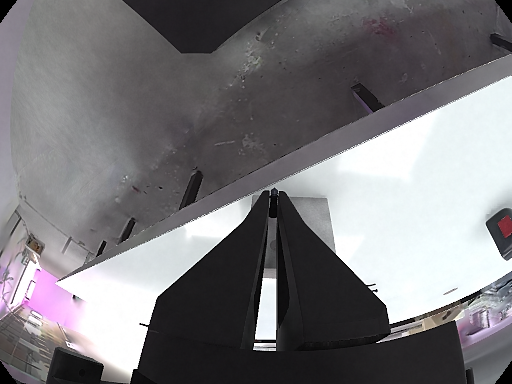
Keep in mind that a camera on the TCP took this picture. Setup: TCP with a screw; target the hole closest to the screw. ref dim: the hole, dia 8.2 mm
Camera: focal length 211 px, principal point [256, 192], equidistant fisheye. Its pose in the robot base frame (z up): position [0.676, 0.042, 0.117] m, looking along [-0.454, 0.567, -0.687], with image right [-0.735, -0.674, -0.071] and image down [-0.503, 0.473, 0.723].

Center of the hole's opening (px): [276, 245]
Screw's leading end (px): [272, 212]
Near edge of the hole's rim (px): [275, 251]
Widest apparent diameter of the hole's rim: 13 px
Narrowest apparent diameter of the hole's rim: 11 px
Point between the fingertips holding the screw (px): [273, 200]
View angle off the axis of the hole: 29.3°
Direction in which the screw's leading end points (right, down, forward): [0.02, 0.68, 0.74]
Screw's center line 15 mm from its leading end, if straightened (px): [274, 192]
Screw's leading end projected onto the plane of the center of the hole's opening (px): [271, 241]
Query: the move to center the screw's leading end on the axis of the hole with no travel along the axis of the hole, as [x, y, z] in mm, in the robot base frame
[-2.4, -2.3, 2.9]
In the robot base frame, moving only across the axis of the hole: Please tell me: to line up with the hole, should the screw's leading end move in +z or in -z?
+z
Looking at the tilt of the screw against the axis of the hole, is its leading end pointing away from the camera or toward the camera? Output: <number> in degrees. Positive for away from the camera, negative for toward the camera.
0.9
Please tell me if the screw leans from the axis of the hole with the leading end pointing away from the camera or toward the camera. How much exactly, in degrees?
Away, 0.9°
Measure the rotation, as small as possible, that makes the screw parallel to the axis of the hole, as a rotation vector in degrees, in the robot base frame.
[1, 1, 0]
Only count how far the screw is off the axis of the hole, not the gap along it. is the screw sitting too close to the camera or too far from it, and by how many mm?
too far from the camera, 2.7 mm
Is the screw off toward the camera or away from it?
away
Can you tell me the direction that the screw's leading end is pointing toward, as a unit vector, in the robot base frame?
[-0.69, 0.73, -0.02]
